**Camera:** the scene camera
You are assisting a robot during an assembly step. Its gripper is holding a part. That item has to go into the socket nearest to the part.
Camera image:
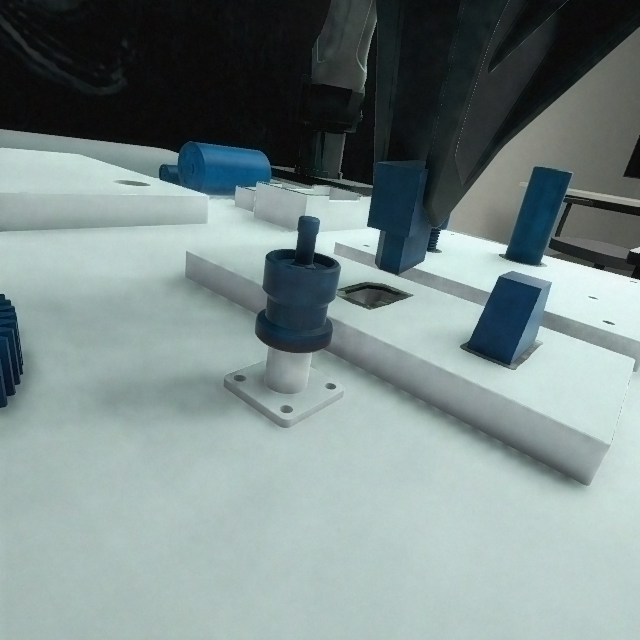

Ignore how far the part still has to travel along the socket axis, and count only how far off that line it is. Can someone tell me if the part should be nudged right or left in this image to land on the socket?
It should be nudged left.
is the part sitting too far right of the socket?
yes
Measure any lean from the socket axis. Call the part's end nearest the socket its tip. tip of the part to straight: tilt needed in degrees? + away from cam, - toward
-5°
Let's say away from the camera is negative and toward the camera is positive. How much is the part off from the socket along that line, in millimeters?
-5.9 mm
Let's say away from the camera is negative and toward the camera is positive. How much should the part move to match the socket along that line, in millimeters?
+5.9 mm
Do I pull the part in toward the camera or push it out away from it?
Pull it in toward the camera, 5.9 mm.
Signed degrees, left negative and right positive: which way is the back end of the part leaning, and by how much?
-2°
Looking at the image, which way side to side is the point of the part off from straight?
Right
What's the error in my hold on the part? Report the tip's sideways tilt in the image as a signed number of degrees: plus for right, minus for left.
2°
